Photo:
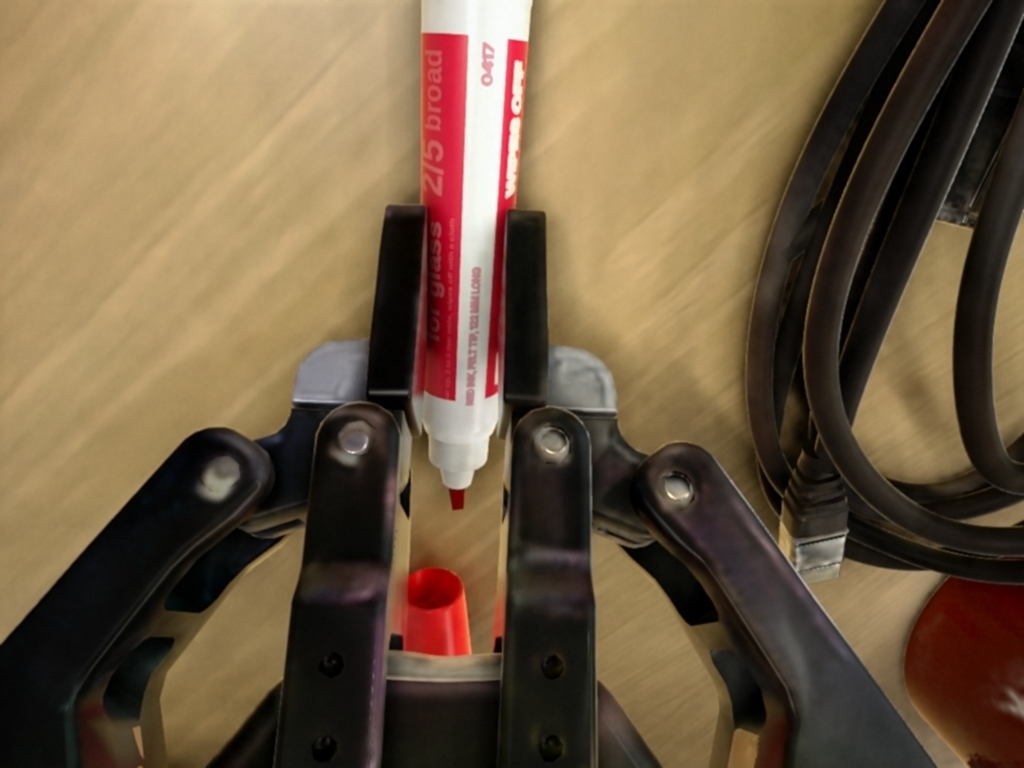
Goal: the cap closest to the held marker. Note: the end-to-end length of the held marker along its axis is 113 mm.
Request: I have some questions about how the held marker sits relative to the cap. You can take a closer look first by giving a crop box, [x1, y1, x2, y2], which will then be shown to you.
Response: [320, 390, 620, 690]
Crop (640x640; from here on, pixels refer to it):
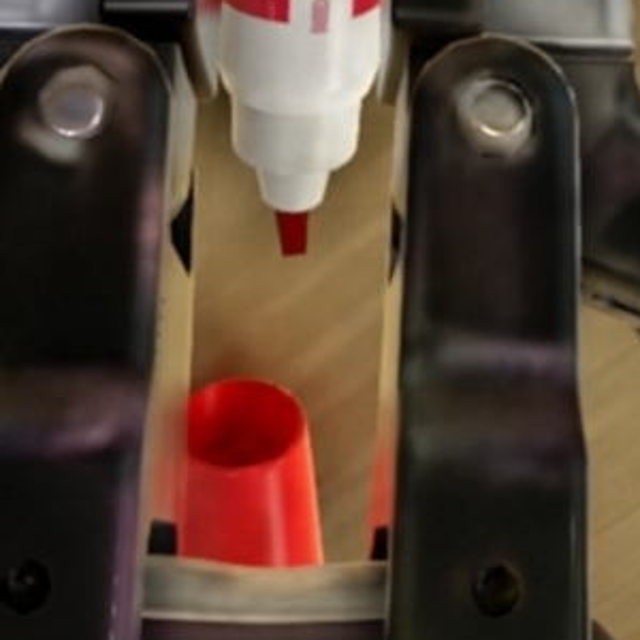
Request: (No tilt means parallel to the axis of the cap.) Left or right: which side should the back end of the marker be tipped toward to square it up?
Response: Left
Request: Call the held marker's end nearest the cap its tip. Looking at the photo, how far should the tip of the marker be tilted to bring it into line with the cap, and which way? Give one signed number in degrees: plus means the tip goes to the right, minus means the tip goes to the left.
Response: 3°
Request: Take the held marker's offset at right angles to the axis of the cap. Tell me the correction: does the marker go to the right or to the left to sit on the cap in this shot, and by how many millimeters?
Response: To the left, 6.8 millimeters
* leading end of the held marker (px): (292, 248)
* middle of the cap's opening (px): (238, 423)
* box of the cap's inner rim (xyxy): [177, 383, 299, 468]
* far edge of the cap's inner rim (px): (237, 382)
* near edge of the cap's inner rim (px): (239, 468)
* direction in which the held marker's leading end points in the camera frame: [-0.07, 0.90, 0.43]
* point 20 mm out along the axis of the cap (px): (229, 280)
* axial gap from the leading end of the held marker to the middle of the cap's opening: 23.8 mm
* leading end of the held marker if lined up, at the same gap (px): (228, 251)
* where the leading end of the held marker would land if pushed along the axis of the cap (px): (298, 420)
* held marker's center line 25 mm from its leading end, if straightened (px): (284, 41)
